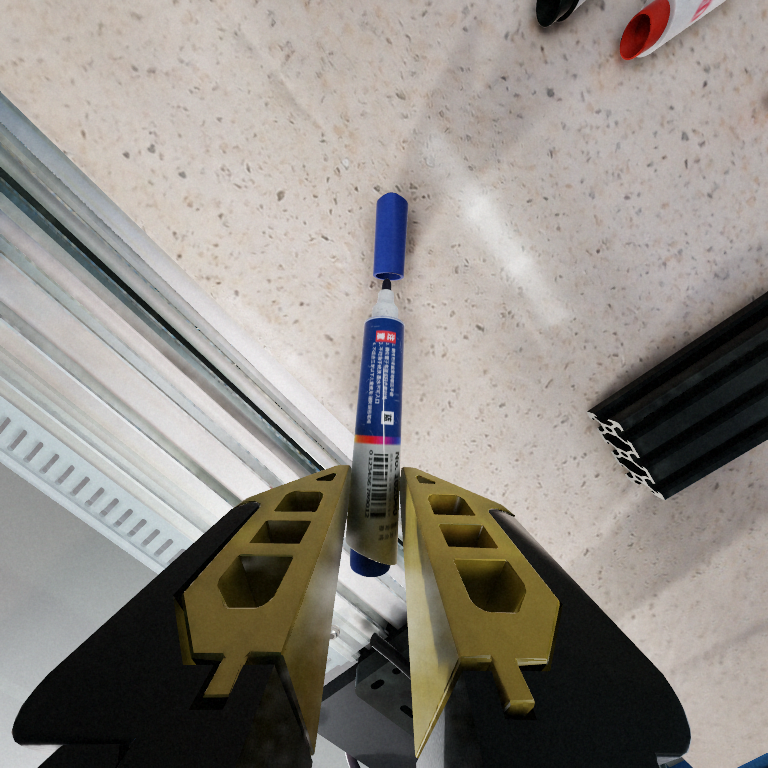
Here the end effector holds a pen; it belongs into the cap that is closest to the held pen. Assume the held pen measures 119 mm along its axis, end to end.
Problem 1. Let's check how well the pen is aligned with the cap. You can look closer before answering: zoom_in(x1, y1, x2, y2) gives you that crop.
zoom_in(320, 230, 440, 350)
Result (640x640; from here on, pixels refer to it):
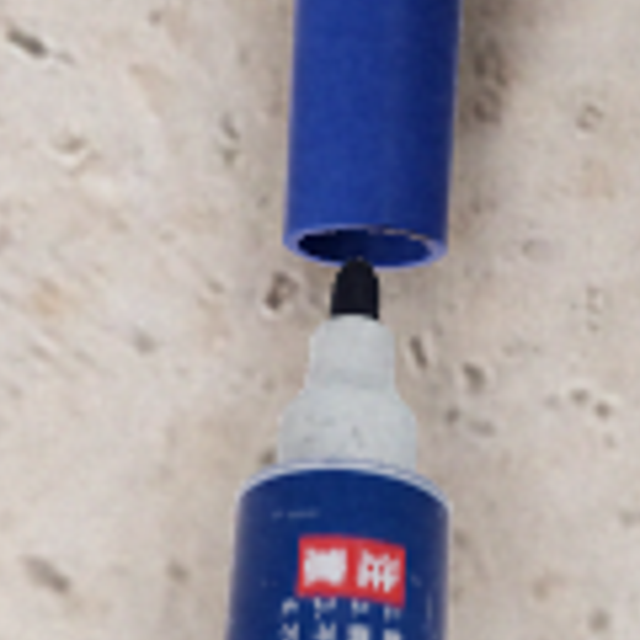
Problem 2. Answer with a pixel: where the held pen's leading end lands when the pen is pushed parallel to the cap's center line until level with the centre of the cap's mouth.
(359, 229)
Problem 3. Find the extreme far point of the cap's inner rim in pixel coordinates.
(363, 266)
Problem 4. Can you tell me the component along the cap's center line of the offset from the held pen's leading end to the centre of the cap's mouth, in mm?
2.7
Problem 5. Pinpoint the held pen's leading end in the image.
(357, 262)
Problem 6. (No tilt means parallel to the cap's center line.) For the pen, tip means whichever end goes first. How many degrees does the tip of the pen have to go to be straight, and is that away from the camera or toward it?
23°, toward the camera
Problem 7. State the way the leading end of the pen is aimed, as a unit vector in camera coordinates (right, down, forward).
[0.05, -0.98, 0.20]
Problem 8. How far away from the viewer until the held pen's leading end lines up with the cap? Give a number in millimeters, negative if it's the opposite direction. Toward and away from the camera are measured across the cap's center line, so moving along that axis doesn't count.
+6.4
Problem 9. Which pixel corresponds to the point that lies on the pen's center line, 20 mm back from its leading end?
(345, 468)
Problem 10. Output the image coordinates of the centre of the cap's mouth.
(364, 249)
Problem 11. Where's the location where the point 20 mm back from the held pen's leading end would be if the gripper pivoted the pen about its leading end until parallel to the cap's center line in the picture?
(345, 493)
